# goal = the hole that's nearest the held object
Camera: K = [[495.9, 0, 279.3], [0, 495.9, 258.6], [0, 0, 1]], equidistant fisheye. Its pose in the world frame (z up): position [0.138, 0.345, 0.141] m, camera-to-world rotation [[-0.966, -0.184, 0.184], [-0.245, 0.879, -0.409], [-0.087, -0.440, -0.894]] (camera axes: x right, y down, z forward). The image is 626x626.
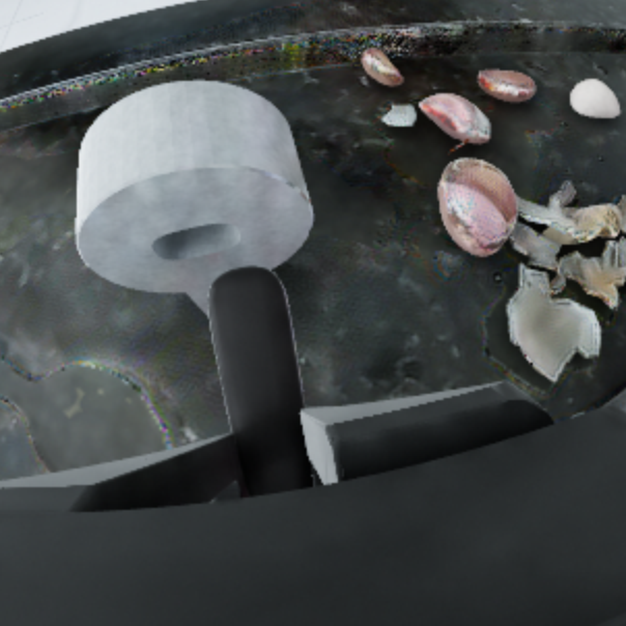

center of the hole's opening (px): [196, 242]
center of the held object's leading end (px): [241, 268]
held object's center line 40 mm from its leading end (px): [271, 435]
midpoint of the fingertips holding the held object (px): [274, 445]
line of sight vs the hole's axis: 60°
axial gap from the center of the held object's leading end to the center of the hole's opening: 8.0 mm
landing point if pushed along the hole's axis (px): [236, 240]
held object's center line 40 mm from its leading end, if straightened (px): [272, 434]
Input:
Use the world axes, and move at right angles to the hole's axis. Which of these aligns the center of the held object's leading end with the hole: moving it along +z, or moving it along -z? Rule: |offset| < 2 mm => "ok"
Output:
+z
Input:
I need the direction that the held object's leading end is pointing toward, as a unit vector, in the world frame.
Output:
[0.39, -0.89, 0.22]
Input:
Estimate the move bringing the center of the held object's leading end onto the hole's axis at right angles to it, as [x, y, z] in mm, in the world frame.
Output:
[8.6, 4.0, 3.1]
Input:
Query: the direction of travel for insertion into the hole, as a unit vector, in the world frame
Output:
[0.43, -0.90, 0.00]
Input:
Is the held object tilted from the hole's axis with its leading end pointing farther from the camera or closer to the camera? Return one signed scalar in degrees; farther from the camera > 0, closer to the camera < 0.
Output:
-13
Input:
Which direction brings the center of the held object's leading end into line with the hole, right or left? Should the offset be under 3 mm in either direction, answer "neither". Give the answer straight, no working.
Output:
left
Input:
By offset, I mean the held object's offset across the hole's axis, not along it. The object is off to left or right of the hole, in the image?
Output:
Right
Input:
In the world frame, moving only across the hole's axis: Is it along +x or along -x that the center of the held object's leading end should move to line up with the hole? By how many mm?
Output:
+x, 8.6 mm
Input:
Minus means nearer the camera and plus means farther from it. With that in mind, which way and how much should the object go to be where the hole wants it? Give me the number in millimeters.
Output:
-1.9 mm
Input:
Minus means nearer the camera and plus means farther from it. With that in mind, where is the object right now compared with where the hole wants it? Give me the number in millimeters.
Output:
+1.9 mm
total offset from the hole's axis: 10.0 mm
